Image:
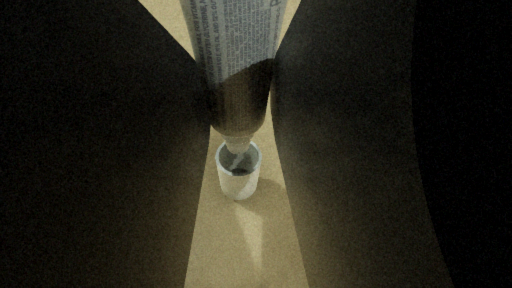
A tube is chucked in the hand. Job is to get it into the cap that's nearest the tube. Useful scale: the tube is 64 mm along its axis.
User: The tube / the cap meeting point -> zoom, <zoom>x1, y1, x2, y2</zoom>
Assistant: <zoom>160, 60, 300, 200</zoom>
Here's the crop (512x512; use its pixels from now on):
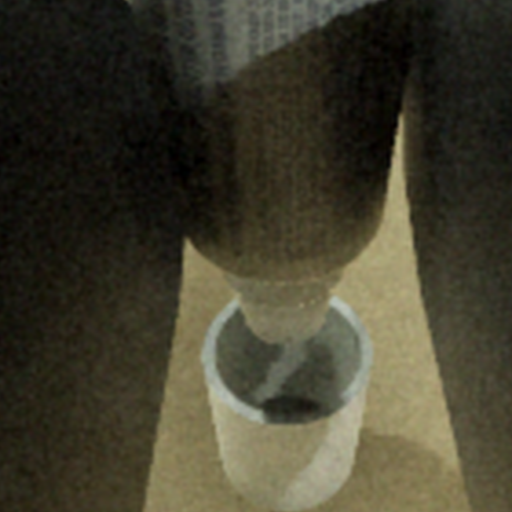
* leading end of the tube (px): [285, 316]
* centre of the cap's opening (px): [287, 351]
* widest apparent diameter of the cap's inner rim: 145 px
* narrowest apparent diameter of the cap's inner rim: 120 px
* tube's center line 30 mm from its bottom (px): [280, 60]
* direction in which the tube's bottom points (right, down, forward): [-0.04, 0.56, 0.83]
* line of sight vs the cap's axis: 33°
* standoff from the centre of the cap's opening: 2.9 mm
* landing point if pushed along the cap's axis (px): [285, 334]
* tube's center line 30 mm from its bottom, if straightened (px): [287, 52]

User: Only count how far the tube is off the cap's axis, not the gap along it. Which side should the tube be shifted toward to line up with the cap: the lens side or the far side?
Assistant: the lens side

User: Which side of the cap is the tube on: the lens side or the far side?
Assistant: the far side

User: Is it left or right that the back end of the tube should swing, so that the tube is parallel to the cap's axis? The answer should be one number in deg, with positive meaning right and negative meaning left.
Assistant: 1

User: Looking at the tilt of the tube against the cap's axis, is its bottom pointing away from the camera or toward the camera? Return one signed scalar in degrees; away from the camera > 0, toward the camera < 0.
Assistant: 1

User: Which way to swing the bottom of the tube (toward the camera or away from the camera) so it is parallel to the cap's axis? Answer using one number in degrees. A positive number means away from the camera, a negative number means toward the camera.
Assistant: -1
